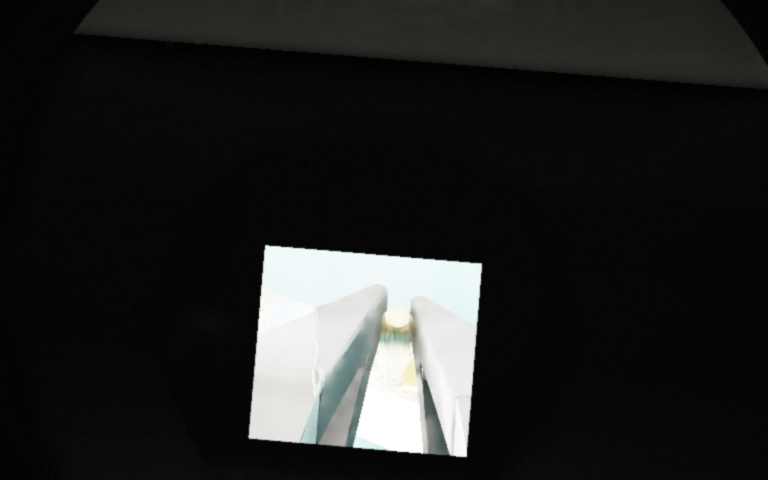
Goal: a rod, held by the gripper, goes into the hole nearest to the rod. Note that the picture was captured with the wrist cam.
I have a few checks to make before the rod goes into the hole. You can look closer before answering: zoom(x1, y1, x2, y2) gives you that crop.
zoom(330, 270, 470, 410)
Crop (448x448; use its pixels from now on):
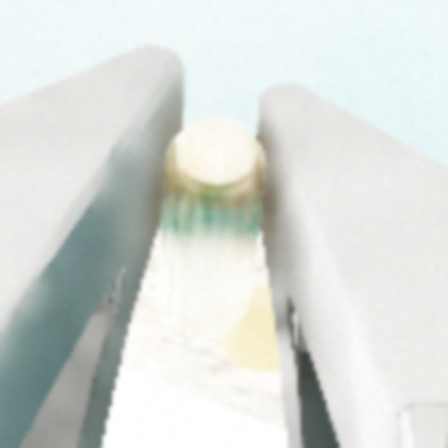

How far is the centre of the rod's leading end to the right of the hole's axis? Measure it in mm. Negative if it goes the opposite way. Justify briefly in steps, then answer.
Bottom at [202, 306], hole at [266, 327]
Gap along the axis ≈ 3.6 mm
Pushed straight in, it lands at [209, 325]
Its miss has a component of 52.9 px to the left
Scale that way ≈ 11.97 px/mm
Offset = 52.9 / 11.97 = 4.4 mm
Answer: -4.4

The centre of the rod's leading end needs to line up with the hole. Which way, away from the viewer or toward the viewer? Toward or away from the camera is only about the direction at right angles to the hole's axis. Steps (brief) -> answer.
Bottom at [202, 306], hole at [266, 327]
Gap along the axis ≈ 3.6 mm
Pushed straight in, it lands at [209, 325]
Its miss has a component of 21.1 px away from the viewer
Scale that way ≈ 10.79 px/mm
Offset = 21.1 / 10.79 = 2.0 mm
Answer: toward

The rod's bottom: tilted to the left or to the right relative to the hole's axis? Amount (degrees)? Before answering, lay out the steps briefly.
Bottom at [202, 306]
20 mm back along its center line: [213, 181]
If it were straight, that would be at [159, 190]
The difference has a component of 54.2 px to the right
At about 13.1 px/mm, that's 54.2 / 13.1 = 4.1 mm
Its tail end leans asin(4.1 / 20) = 12° that way, so its bottom points to the left
Answer: left, 12°
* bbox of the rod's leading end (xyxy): [158, 268, 245, 345]
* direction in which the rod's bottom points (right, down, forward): [-0.04, 0.60, 0.80]
